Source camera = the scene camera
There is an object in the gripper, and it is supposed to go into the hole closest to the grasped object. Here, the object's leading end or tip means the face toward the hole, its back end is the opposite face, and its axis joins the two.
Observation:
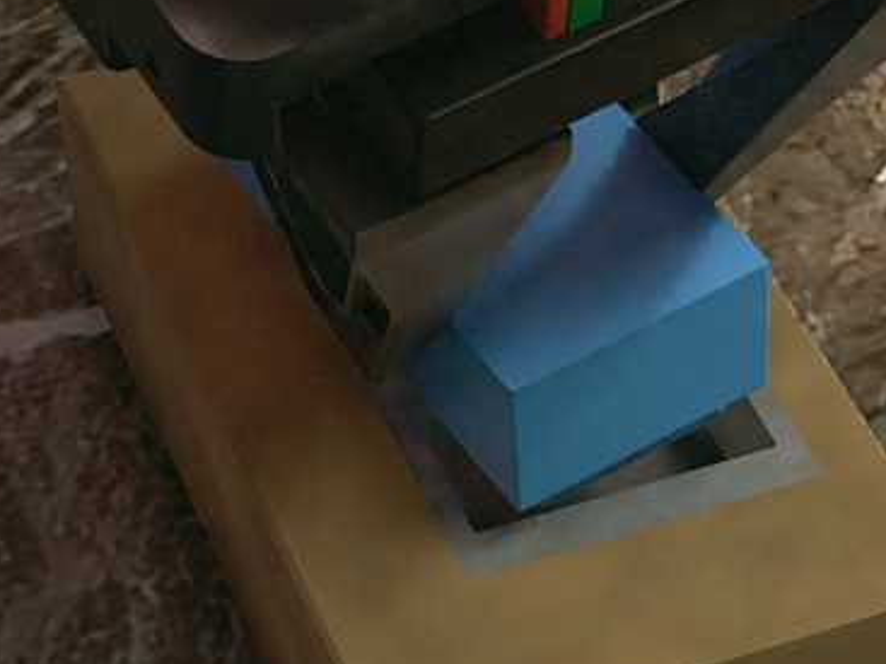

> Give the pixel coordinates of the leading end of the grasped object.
x=486, y=296

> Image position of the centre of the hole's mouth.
x=513, y=287

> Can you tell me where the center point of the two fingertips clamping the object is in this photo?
x=499, y=253

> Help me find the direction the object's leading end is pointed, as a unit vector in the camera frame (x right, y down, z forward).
[-0.02, 0.63, 0.78]

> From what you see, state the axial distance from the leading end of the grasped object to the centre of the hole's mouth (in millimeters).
1.8

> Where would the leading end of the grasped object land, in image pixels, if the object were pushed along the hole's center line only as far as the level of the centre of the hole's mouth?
x=486, y=308

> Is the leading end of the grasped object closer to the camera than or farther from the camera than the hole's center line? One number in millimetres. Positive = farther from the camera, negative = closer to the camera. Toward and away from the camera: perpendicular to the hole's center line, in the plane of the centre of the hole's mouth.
-3.3

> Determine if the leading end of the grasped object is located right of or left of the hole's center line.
Left

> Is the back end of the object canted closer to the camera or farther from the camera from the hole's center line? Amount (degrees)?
4 degrees closer

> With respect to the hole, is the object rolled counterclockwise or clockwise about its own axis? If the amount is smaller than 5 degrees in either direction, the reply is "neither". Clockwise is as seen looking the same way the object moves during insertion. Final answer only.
Counterclockwise

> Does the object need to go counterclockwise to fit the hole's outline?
No

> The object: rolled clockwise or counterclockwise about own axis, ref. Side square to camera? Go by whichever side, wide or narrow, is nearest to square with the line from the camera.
Counterclockwise
